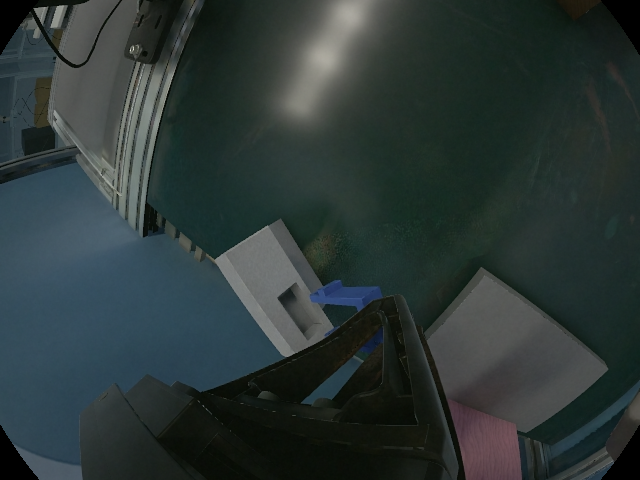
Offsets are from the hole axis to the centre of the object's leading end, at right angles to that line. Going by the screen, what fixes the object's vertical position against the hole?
Bring it higher

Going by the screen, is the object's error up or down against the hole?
The error is down on the screen.

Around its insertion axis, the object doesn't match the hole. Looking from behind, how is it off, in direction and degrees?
Clockwise by 13°

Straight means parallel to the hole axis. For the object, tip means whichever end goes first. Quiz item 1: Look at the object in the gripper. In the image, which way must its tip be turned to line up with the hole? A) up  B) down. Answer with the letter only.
B

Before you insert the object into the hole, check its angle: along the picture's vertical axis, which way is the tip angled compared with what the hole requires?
Up

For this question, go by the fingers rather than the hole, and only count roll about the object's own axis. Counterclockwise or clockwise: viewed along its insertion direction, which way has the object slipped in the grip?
It has slipped clockwise in the grip.

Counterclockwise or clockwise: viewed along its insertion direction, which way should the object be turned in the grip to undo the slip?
It should be turned counterclockwise in the grip.

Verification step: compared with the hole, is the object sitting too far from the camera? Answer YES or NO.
YES
